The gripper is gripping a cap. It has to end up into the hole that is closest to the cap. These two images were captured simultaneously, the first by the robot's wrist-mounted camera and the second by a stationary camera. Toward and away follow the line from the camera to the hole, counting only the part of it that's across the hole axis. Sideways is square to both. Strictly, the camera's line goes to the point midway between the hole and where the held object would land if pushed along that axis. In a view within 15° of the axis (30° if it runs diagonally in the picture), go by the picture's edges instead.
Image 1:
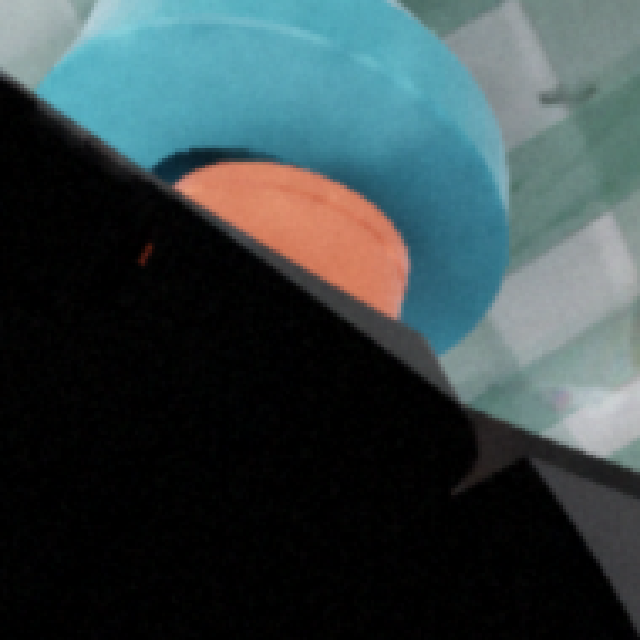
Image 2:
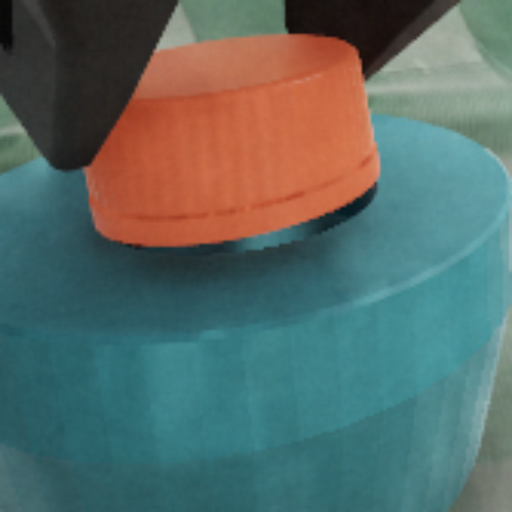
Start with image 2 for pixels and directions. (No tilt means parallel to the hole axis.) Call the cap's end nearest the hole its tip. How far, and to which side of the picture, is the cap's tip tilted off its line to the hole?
4° to the right
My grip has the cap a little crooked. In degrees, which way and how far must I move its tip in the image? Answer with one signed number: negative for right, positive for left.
4°
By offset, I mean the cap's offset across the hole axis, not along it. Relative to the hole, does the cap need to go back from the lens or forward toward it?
Back from the lens, 6.4 mm.
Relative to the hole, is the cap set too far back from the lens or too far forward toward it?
Too far forward toward the lens, 6.4 mm.
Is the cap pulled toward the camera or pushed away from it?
pulled
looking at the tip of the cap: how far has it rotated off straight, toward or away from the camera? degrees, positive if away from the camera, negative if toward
-4°
